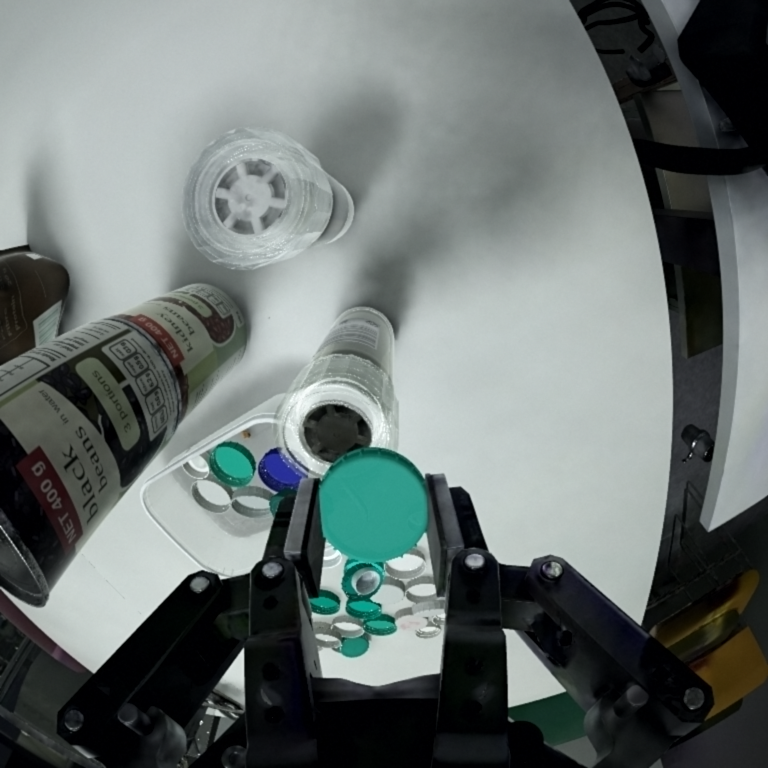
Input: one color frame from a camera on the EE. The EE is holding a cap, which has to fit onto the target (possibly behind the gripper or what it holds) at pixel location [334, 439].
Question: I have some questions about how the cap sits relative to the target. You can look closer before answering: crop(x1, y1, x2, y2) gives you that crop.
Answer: crop(180, 240, 550, 610)
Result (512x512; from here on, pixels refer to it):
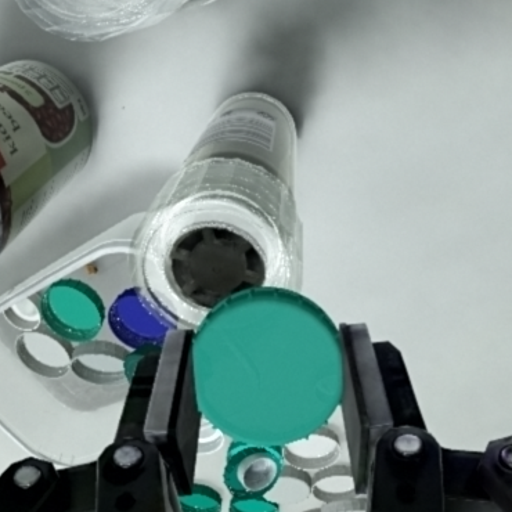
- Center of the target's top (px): (213, 276)
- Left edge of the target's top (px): (126, 260)
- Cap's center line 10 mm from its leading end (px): (266, 373)
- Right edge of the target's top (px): (302, 290)
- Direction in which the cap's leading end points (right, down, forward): [-0.01, 0.08, 1.00]
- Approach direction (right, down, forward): [0.03, -0.40, 0.92]
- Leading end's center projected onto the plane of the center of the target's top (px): (269, 334)
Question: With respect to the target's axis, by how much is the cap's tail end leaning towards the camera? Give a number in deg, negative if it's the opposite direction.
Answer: 28
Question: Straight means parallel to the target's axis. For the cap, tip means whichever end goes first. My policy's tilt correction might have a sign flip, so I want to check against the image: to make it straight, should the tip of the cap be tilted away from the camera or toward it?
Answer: The tip should be tilted toward the camera.
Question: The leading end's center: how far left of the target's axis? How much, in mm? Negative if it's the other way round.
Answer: -17.6
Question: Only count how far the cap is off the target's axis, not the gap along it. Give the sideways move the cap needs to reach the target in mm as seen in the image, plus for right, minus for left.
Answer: -17.6 mm
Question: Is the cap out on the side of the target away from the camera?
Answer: Yes
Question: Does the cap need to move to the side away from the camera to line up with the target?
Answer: No
